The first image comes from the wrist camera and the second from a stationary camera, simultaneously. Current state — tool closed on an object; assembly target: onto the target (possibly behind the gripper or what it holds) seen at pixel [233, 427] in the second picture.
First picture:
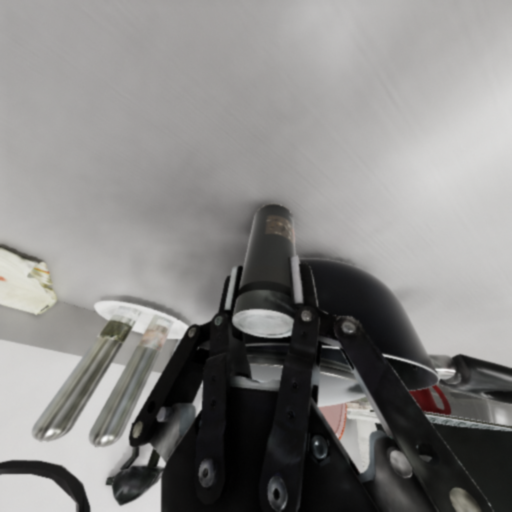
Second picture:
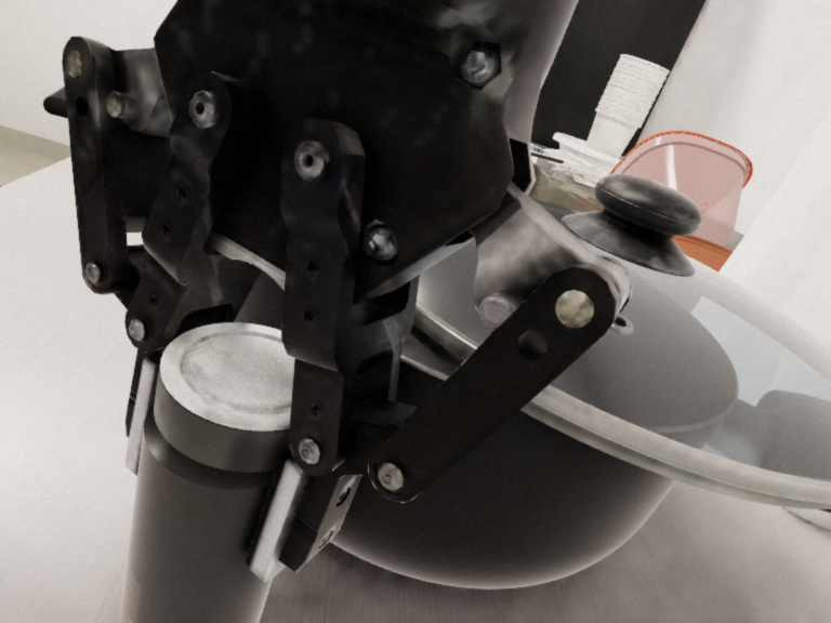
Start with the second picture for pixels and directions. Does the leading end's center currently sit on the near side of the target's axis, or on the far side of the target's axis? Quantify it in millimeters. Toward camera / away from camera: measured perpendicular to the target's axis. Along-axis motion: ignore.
1 mm to the far side
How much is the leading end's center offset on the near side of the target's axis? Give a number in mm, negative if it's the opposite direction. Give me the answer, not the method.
-1
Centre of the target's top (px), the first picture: (267, 298)
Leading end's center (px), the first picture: (266, 306)
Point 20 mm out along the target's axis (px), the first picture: (264, 328)
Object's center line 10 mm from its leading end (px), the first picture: (264, 321)
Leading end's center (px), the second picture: (245, 410)
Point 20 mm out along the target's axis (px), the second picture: (248, 362)
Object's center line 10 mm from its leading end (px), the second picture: (252, 378)
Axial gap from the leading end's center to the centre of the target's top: 5 mm
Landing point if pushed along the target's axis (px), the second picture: (241, 425)
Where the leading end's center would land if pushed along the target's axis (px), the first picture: (266, 299)
